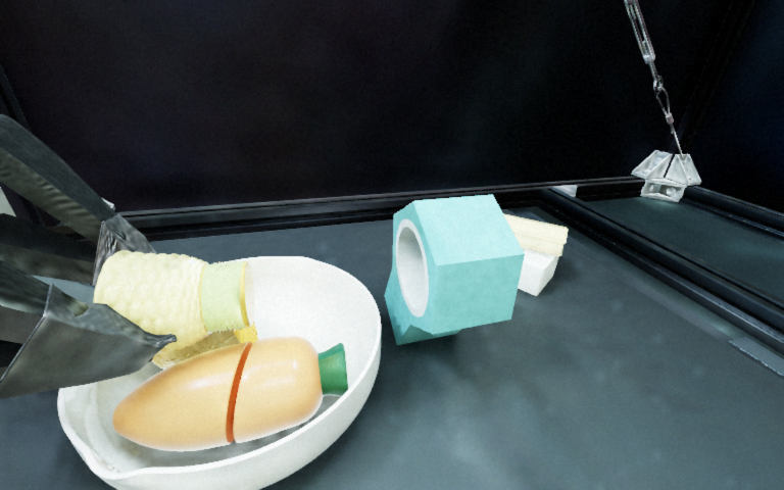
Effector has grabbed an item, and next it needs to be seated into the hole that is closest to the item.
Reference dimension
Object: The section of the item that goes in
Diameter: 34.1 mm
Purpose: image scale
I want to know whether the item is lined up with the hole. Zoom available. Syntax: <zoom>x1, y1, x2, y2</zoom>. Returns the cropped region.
<zoom>10, 60, 440, 490</zoom>
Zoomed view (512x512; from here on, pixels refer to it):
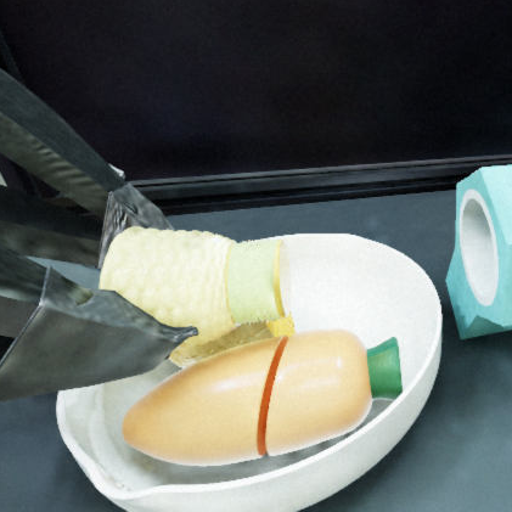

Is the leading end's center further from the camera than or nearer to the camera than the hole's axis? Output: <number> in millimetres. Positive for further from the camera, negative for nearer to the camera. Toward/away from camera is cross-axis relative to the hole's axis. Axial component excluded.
2

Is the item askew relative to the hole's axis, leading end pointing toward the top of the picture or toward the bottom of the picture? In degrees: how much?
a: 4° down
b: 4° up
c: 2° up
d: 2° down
d

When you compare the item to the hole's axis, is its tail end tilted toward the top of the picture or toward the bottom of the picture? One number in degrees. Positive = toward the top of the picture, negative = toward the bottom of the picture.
2
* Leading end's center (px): (285, 278)
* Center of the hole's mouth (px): (476, 247)
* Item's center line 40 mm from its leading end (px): (139, 293)
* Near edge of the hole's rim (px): (493, 244)
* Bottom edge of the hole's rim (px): (483, 296)
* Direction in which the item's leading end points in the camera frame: [0.96, -0.07, 0.26]
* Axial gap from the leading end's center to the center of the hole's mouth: 64 mm
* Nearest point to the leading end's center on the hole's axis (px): (284, 272)
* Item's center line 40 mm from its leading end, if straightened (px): (139, 298)
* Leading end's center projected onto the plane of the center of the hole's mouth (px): (475, 252)
